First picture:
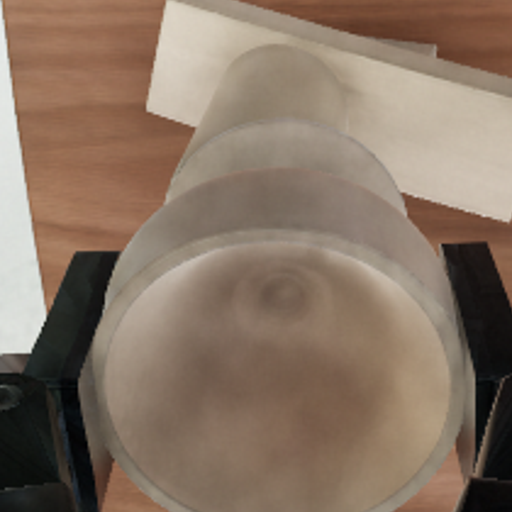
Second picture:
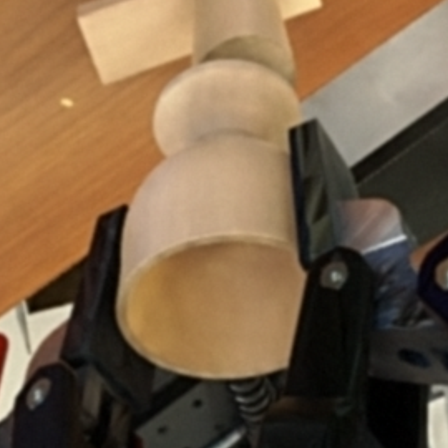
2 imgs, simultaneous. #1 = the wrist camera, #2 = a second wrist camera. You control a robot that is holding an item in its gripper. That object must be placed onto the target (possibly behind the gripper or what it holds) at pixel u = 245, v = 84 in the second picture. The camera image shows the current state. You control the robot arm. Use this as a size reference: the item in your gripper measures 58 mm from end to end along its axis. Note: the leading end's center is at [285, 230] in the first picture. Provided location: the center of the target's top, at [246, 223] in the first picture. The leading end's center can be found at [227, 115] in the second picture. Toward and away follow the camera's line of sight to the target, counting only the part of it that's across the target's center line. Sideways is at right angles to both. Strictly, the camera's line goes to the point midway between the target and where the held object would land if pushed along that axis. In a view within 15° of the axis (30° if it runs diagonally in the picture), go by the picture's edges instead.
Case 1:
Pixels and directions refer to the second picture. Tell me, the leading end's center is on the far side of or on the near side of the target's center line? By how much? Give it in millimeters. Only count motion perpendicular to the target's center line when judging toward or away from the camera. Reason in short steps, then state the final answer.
The second picture: leading end at [227, 115], target at [245, 84]
The first picture: leading end at [285, 230], target at [246, 223]
Let g be the gap along the axis, d the offset away from the second picture's camera, and s the offset to the right in the second picture
s ≈ -8.2 mm
In the second picture it looks 5.7 mm out along the axis: 0.52 g + 0.85 d + 0.04 s = 5.7
In the first picture it looks -3.0 mm out along the axis: 0.51 g - 0.78 d + 0.37 s = -3.0
Solving: g = 5.6 mm, d = 3.6 mm
Answer: far side, 3.6 mm
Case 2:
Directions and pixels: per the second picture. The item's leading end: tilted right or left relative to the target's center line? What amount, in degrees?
right, 14°
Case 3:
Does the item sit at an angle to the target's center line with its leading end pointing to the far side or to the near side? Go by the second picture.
near side
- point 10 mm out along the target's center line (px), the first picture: [228, 247]
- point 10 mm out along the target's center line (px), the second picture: [254, 101]
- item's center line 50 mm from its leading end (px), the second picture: [231, 279]
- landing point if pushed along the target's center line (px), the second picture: [223, 105]
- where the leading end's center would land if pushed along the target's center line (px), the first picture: [293, 217]
